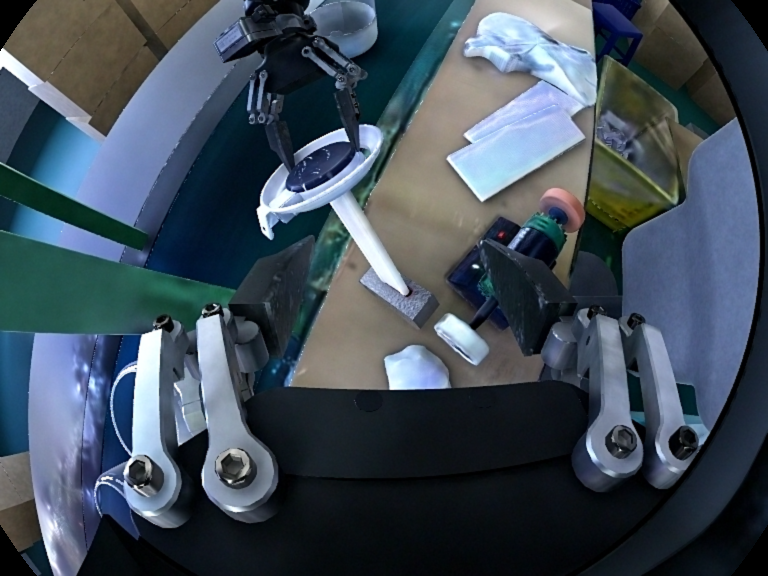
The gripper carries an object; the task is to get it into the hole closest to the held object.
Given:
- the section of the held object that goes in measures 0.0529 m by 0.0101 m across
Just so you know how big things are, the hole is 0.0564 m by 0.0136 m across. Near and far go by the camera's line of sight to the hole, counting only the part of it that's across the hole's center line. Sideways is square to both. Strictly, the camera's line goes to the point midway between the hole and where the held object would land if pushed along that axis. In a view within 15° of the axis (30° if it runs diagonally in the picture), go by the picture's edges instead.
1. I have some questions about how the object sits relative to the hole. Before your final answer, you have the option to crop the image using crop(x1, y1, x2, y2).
crop(280, 190, 440, 350)
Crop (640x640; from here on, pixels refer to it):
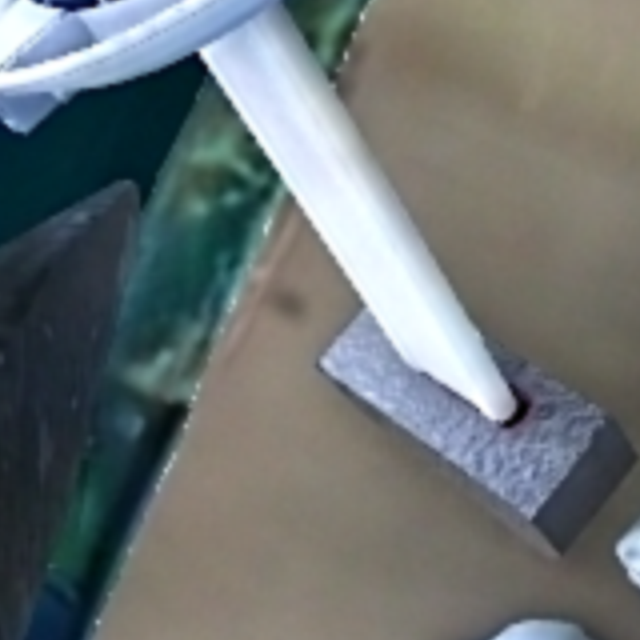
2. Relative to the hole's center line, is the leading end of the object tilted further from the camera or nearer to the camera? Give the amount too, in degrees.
5.5° nearer
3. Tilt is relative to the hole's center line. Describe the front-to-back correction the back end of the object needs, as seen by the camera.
Leaning toward the camera
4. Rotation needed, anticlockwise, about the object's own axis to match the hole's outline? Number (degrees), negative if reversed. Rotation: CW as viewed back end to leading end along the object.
0.4
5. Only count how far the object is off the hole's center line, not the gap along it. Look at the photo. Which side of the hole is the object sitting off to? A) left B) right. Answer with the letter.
A
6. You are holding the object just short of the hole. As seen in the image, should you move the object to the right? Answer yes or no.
Yes
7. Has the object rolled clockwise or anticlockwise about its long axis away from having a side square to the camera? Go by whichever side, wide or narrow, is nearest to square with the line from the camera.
Anticlockwise
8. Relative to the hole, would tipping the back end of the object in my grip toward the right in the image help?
No
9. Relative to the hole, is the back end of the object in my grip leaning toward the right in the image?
Yes
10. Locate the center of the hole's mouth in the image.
(465, 377)
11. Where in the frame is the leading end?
(459, 380)
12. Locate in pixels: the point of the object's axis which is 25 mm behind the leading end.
(431, 336)
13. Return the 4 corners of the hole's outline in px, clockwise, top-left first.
(423, 327), (537, 400), (511, 432), (398, 356)
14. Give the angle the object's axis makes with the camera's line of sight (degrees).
42.5
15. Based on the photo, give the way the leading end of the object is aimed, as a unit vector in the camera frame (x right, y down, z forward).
[0.38, 0.57, 0.73]
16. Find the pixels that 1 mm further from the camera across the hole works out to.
2.4
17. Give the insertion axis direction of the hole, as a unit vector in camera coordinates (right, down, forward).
[0.40, 0.46, 0.79]
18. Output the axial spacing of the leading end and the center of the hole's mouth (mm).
3
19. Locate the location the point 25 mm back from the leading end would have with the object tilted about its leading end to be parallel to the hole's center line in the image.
(429, 344)
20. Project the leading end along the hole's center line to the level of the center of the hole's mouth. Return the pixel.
(462, 385)
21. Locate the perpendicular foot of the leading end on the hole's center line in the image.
(462, 373)
